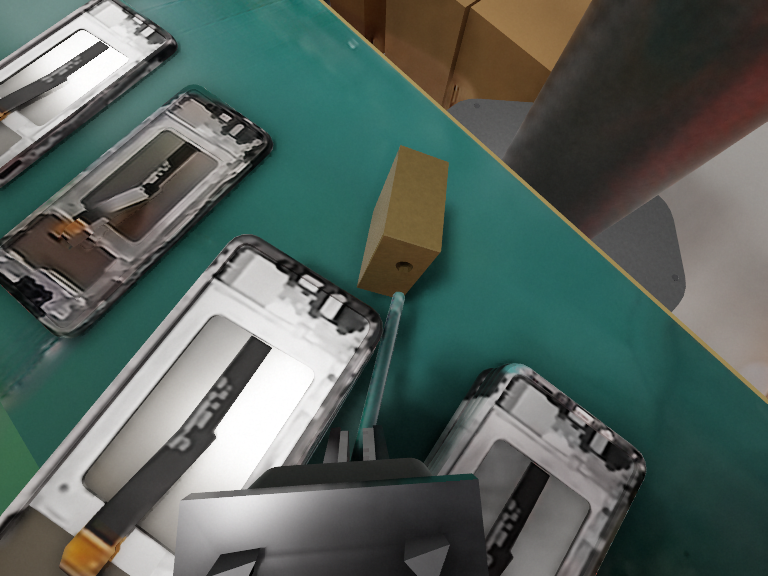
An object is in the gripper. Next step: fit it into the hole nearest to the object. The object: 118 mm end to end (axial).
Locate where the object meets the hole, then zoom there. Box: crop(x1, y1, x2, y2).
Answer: crop(330, 250, 460, 380)
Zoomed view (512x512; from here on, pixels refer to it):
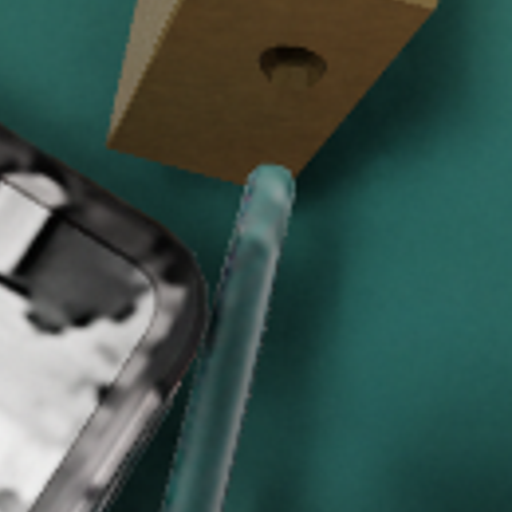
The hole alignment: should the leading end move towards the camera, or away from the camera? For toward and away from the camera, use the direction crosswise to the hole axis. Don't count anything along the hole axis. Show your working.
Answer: Leading end at [275, 174], hole at [293, 67]
Gap along the axis ≈ 8.3 mm
Pushed straight in, it lands at [284, 111]
Its miss has a component of 44.2 px away from the camera
Scale that way ≈ 4.56 px/mm
Offset = 44.2 / 4.56 = 9.7 mm
Final answer: Towards
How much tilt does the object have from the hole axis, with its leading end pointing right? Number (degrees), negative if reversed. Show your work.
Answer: Leading end at [275, 174]
30 mm back along its center line: [213, 431]
If it were straight, that would be at [237, 429]
The difference has a component of 24.6 px left
At about 9.61 px/mm, that's 24.6 / 9.61 = 2.6 mm
Its tail end leans asin(2.6 / 30) = 5° that way, so its leading end points right
Final answer: 5
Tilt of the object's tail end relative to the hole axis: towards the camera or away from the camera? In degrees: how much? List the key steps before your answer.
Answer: If it were straight, the object would be seen about 63° from end-on
It's seen about 68° from end-on
Its tail end leans 68 - 63 = 5° away from the camera, so its leading end points towards the camera
Final answer: Away, 5°
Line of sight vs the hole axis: 58°
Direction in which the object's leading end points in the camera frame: [0.24, -0.89, 0.38]
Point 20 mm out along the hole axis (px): [269, 230]
